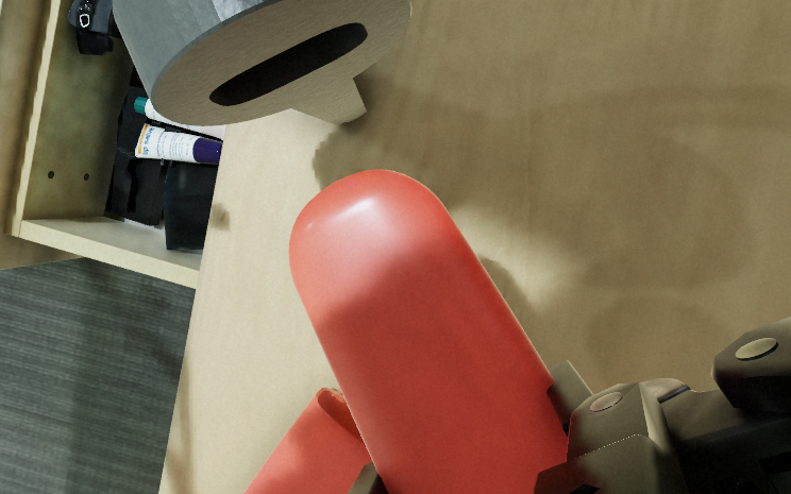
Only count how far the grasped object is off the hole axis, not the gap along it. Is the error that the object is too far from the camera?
Yes

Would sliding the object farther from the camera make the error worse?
Yes

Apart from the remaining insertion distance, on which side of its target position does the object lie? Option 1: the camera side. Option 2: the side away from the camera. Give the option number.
2

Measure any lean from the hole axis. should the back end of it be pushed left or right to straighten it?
left

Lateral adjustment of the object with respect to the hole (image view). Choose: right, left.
Right

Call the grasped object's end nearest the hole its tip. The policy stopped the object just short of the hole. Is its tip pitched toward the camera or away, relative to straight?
Its tip is pitched away from the camera.

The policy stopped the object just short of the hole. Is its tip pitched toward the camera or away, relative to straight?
Its tip is pitched away from the camera.

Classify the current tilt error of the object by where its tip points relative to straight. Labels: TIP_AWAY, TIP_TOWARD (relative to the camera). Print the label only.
TIP_AWAY
